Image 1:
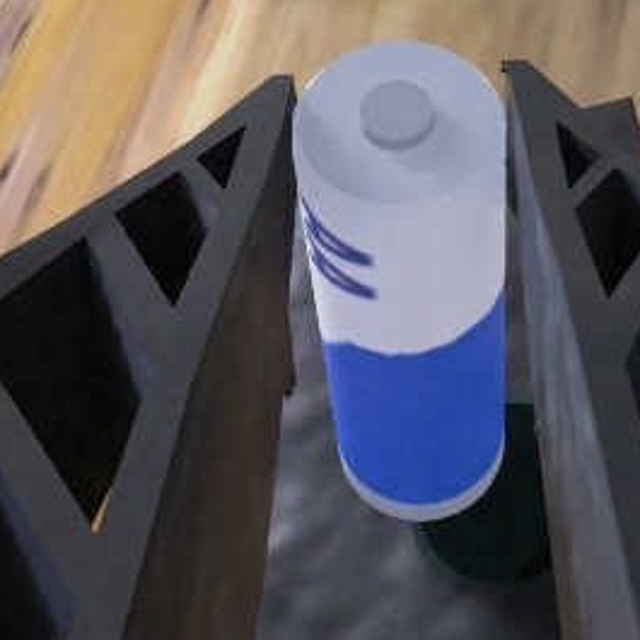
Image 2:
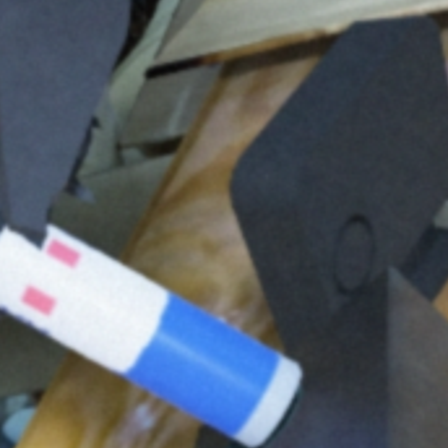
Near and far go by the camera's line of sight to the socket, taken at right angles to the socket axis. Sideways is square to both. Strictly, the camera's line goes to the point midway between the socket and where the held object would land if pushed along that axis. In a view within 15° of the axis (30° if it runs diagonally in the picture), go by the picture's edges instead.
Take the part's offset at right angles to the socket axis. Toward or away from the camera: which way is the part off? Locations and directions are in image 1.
Away from the camera

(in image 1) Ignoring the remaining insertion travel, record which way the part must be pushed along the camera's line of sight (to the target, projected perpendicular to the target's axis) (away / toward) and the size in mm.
Toward, 7 mm

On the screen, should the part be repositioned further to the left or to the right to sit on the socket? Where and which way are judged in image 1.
It should be repositioned further to the right.

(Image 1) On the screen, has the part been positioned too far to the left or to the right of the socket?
It has been positioned too far to the left.

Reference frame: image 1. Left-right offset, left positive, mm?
4 mm

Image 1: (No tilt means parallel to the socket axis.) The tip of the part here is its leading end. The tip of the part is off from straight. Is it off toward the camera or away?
away

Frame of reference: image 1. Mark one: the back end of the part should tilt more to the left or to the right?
left

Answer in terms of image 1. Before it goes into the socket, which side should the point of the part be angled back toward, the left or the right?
It should be angled back toward the right.

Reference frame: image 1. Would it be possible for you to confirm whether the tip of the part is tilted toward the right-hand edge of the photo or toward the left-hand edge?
It is tilted toward the left-hand edge.
